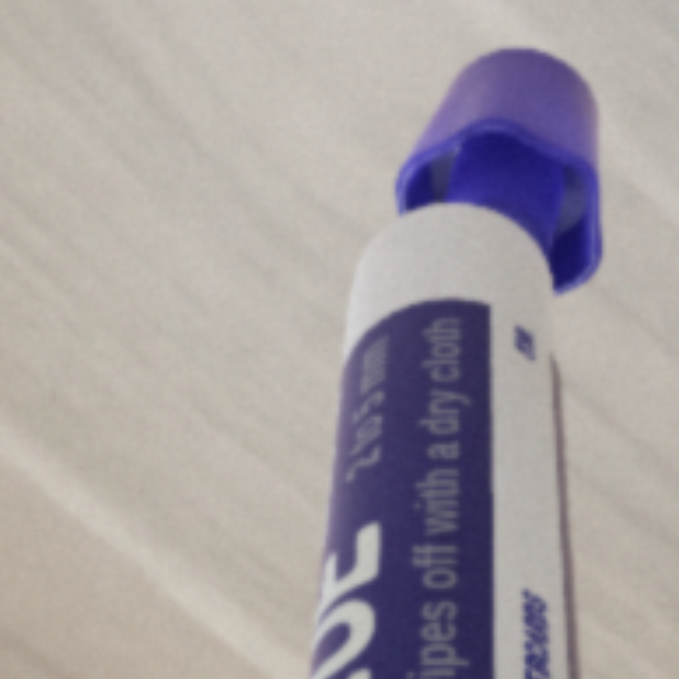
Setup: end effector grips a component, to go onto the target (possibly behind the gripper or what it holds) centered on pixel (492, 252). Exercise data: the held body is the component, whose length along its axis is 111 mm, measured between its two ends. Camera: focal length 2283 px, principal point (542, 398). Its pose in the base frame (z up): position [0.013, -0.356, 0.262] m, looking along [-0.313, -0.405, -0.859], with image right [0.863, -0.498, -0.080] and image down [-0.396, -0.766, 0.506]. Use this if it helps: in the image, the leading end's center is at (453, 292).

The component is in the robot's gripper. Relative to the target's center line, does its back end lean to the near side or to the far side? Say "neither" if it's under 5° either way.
neither
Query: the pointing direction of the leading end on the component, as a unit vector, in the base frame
[-0.09, 0.05, -0.99]
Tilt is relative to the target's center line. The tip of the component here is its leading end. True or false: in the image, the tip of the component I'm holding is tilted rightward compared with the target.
False
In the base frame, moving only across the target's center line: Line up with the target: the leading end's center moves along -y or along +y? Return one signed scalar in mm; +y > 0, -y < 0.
-1.1
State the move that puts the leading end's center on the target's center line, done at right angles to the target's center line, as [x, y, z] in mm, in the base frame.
[2.4, -1.1, 0.0]
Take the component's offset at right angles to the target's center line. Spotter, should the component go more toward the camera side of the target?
Yes
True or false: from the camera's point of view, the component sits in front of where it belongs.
False
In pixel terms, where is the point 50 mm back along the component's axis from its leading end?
(446, 645)
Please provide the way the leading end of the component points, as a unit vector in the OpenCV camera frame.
[-0.02, -0.51, 0.86]
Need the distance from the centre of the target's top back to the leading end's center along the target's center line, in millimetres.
7.4 mm
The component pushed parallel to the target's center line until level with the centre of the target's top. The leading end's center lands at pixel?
(462, 253)
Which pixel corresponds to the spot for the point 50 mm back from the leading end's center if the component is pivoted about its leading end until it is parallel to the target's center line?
(367, 645)
